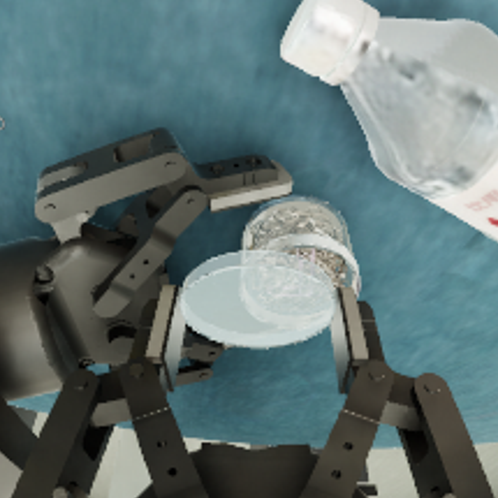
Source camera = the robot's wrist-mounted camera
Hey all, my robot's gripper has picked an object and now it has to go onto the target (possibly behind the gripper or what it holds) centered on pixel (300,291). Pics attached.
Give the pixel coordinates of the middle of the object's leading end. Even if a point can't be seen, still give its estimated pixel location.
(258, 298)

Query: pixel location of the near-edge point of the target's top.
(300, 244)

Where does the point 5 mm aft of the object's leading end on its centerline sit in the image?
(258, 309)

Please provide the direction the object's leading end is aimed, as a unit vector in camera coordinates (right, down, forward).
[0.03, -0.77, 0.64]

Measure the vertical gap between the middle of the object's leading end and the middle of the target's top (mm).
21.6

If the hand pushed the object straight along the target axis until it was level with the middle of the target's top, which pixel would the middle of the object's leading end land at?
(258, 262)

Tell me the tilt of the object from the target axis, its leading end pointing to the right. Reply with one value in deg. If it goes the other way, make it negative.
1

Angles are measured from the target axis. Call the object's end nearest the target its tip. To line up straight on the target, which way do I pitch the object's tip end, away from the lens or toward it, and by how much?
Away from the lens, 10°

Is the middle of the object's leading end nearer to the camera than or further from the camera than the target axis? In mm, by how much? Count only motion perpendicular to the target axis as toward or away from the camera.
20.1 mm nearer

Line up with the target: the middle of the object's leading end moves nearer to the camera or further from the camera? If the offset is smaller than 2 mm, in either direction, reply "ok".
further
